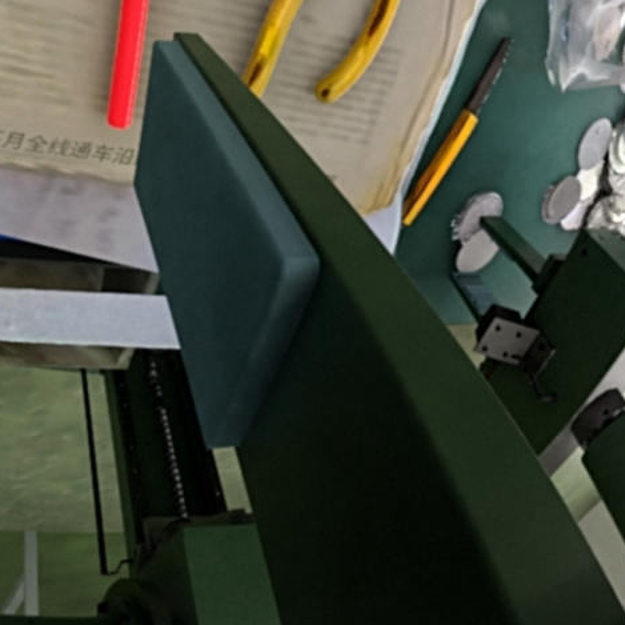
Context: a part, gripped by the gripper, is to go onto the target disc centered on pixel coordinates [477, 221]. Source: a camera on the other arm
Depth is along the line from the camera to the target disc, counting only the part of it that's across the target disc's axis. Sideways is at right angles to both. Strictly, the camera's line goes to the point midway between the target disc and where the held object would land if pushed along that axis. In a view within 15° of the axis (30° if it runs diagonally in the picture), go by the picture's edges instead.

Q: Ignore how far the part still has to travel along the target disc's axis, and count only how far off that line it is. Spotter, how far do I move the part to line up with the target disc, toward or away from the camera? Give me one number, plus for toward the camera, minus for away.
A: +20.7 mm
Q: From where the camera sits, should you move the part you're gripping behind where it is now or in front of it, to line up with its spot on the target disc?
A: In front
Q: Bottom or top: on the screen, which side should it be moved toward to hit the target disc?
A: top
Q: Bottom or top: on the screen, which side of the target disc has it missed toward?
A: bottom
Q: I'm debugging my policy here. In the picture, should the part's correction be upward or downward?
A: Upward
